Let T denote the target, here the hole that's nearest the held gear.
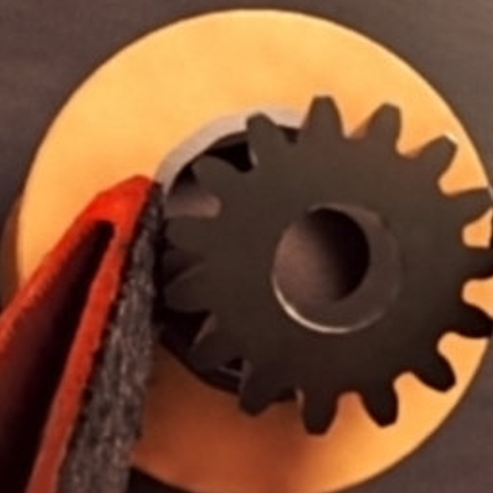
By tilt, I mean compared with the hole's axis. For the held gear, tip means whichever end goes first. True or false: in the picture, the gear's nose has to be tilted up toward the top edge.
False
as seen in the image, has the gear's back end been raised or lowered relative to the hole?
it's been lowered.
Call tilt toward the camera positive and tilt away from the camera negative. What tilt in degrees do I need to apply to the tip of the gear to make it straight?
+17.4°
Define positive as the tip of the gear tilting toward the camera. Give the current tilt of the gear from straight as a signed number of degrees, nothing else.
-17.4
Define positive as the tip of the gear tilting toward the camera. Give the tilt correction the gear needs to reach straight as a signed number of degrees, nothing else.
17.4
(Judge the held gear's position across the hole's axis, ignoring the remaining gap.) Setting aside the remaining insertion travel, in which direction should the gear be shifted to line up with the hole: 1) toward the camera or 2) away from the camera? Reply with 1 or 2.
1
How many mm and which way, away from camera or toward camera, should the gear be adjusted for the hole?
2.8 mm toward the camera.
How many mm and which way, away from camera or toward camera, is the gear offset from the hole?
2.8 mm away from the camera.
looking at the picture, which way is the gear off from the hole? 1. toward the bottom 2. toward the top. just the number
1
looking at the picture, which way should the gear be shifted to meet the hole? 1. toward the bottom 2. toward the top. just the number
2
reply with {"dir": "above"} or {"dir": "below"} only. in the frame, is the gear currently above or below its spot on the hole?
{"dir": "below"}
